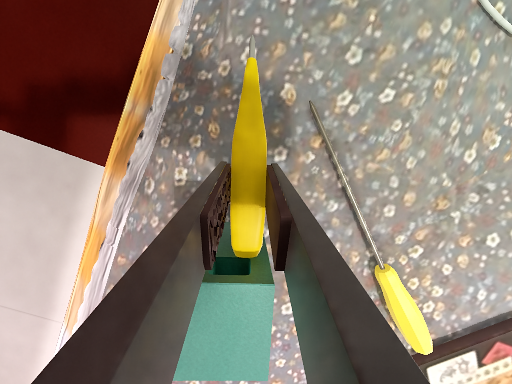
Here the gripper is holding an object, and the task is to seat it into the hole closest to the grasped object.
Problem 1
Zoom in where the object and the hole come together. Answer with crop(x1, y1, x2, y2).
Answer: crop(140, 130, 340, 330)
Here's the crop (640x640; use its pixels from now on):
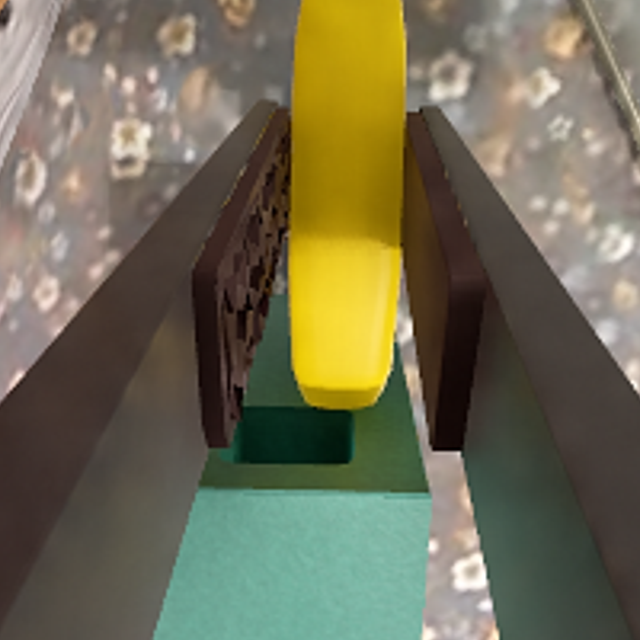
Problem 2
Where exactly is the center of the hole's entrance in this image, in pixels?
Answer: (291, 433)
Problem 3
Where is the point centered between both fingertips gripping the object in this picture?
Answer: (347, 162)
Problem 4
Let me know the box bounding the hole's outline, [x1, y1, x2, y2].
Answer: [214, 405, 355, 466]
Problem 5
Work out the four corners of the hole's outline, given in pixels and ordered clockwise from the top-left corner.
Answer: (237, 405), (354, 408), (355, 466), (214, 462)
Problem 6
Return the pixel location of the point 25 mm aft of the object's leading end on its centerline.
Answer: (344, 255)
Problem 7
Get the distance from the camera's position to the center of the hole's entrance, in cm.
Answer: 9.9 cm
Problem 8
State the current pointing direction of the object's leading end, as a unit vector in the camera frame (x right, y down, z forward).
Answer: [-0.03, 0.99, 0.12]
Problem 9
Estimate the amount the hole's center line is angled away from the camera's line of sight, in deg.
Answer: 59
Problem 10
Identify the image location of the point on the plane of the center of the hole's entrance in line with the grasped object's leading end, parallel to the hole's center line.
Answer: (340, 406)
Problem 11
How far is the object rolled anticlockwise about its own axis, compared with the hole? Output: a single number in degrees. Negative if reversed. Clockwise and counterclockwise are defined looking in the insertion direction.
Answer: 1
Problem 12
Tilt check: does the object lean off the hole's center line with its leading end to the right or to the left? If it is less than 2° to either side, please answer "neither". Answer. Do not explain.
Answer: neither
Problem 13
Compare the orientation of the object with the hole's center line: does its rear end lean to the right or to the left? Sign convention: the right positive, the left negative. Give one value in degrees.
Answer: -1
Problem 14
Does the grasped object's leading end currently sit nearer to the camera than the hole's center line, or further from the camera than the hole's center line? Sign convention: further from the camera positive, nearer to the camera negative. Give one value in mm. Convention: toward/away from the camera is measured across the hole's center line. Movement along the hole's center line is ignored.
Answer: 8.5
